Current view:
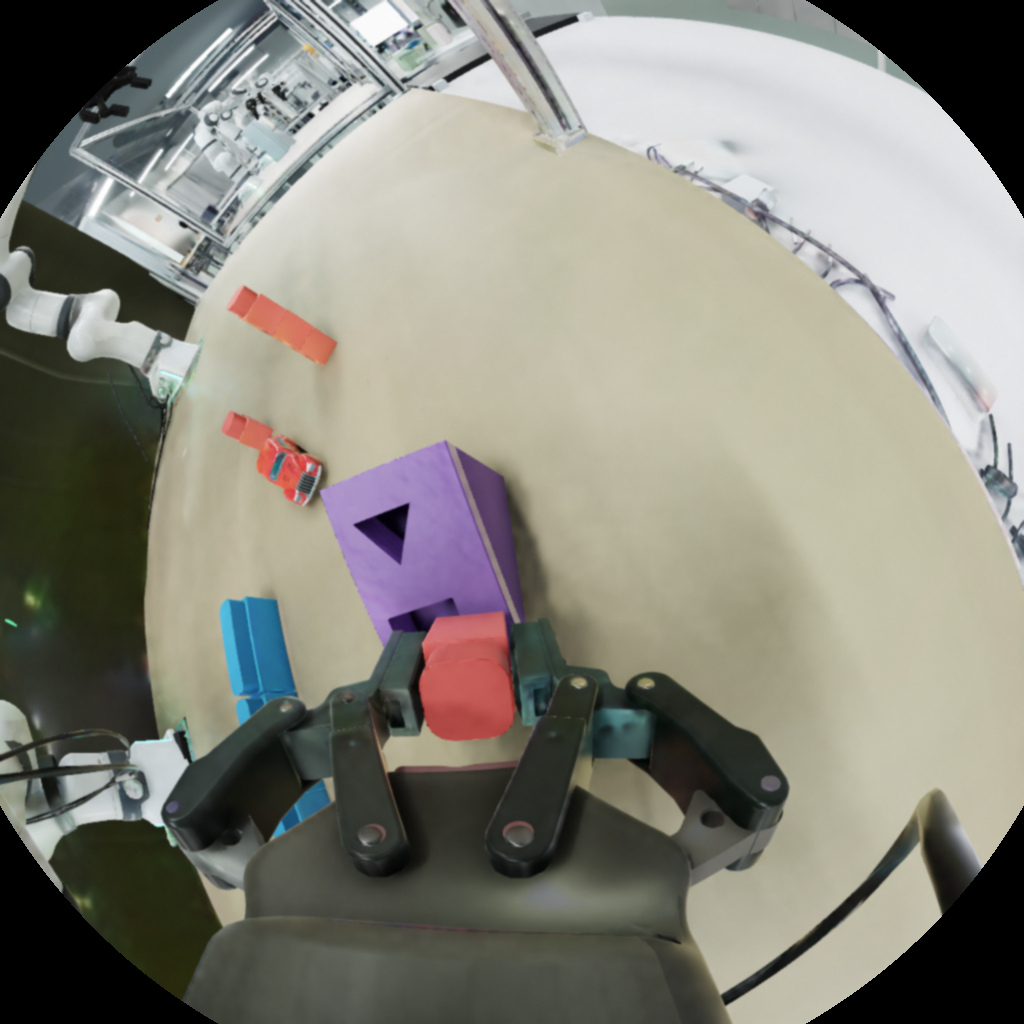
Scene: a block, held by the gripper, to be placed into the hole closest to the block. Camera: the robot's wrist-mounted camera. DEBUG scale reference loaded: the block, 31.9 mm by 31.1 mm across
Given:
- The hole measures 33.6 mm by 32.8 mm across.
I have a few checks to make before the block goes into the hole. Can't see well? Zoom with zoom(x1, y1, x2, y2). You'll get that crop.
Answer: zoom(320, 510, 630, 820)
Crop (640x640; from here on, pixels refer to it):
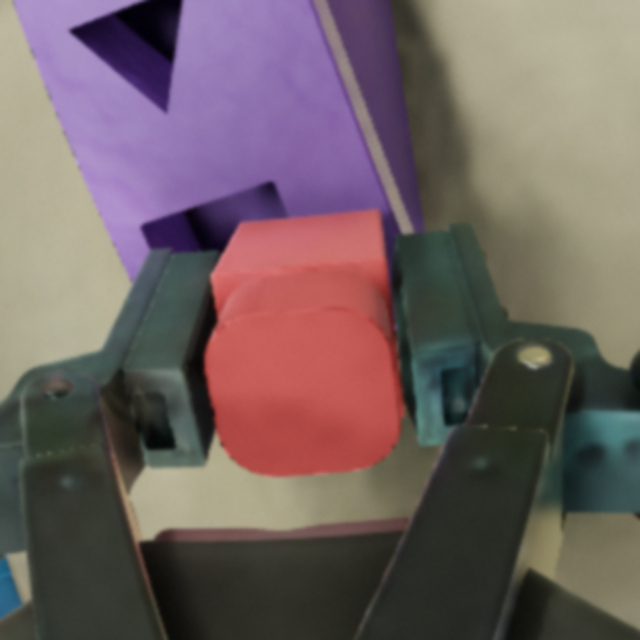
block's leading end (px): (318, 284)
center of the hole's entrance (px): (233, 269)
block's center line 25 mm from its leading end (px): (312, 323)
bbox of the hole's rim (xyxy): [138, 180, 328, 349]
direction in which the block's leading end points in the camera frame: [-0.05, 0.02, 1.00]
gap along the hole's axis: 3.4 mm
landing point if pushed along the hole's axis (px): (318, 278)

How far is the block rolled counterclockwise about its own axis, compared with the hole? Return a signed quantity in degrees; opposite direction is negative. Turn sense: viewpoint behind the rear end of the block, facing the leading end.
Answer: -14

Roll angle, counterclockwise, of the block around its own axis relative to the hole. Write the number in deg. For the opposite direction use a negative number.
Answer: -14

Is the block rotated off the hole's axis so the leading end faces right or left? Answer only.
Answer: right

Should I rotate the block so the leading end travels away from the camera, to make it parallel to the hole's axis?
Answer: no

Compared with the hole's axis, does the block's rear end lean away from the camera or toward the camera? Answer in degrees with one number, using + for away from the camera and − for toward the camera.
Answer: -7

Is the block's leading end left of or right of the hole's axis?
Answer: right

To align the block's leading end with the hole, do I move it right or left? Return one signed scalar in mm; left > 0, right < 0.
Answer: 19.0
